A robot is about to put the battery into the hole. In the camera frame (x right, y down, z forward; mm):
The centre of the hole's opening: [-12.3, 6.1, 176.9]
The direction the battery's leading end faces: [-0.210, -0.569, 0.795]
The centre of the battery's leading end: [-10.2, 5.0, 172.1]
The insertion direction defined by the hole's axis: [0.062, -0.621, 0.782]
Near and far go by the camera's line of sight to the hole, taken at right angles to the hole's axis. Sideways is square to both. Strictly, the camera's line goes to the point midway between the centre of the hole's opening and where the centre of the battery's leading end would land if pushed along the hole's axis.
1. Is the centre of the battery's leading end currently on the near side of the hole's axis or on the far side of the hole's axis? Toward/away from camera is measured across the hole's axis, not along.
Near side
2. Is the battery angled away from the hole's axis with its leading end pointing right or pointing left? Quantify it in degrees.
Left, 15°
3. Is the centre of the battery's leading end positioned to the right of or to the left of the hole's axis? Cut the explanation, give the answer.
Right
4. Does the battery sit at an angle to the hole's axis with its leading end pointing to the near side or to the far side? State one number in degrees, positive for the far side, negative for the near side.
6
